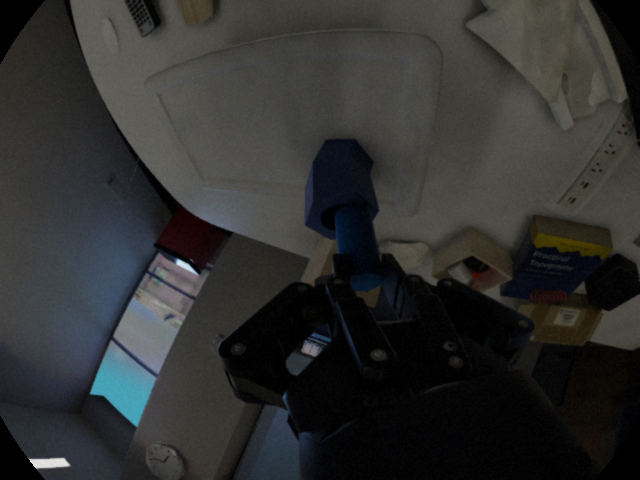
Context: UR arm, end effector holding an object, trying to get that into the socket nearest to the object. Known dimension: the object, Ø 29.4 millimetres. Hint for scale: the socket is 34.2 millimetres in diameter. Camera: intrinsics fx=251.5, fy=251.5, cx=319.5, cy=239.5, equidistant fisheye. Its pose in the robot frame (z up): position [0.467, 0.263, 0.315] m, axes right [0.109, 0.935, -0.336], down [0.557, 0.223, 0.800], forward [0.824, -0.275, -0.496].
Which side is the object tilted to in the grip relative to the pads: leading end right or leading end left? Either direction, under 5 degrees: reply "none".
none

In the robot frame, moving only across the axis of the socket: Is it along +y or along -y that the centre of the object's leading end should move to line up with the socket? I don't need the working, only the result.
-y

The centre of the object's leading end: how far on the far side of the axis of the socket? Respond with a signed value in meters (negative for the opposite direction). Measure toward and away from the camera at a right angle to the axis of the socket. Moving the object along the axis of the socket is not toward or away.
-0.004

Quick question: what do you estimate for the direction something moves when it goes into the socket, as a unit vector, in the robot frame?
[0.02, -0.37, -0.93]

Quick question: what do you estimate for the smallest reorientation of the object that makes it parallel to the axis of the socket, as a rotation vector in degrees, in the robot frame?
[0, -1, 0]

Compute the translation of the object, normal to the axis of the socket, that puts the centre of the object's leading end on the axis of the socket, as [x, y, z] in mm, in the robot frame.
[4.4, -8.7, 3.5]
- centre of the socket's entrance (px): [341, 218]
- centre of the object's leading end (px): [352, 215]
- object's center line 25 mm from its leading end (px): [356, 241]
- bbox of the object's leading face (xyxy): [334, 203, 370, 226]
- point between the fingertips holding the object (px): [360, 264]
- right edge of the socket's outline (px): [362, 216]
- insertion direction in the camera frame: [-0.03, -0.82, 0.58]
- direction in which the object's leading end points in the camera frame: [-0.04, -0.82, 0.56]
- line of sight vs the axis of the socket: 50 degrees
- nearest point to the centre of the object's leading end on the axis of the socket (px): [341, 220]
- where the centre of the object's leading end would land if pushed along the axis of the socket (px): [352, 214]
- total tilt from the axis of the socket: 1 degree
